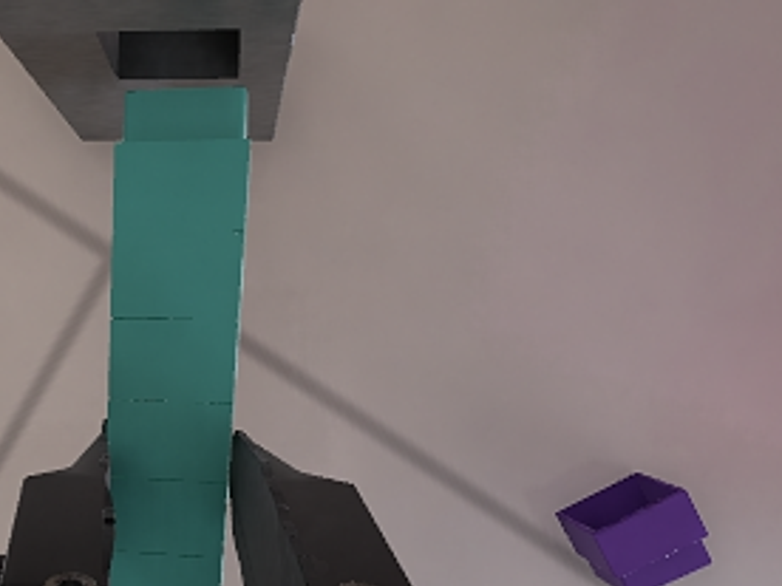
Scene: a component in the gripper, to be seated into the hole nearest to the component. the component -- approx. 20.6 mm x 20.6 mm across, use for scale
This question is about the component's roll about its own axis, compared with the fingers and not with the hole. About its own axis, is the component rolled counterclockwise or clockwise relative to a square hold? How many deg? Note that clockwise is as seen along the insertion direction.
10.5 degrees counterclockwise
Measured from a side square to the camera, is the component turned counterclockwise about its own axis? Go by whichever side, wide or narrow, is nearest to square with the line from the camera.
Yes
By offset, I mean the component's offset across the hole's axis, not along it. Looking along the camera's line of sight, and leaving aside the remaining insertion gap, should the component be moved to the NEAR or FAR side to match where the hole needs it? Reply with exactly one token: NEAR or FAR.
FAR
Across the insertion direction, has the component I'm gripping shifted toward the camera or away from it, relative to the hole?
It has shifted toward the camera.
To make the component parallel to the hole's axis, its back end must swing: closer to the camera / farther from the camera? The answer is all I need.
Farther
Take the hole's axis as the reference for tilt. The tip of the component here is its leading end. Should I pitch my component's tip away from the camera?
No.
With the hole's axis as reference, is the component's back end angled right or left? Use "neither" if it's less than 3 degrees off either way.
neither
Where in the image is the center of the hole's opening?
(172, 57)
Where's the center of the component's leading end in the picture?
(189, 109)
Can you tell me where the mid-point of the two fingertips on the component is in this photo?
(167, 438)
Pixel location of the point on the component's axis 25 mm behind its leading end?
(181, 272)
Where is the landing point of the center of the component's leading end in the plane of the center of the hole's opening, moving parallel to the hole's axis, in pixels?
(193, 36)
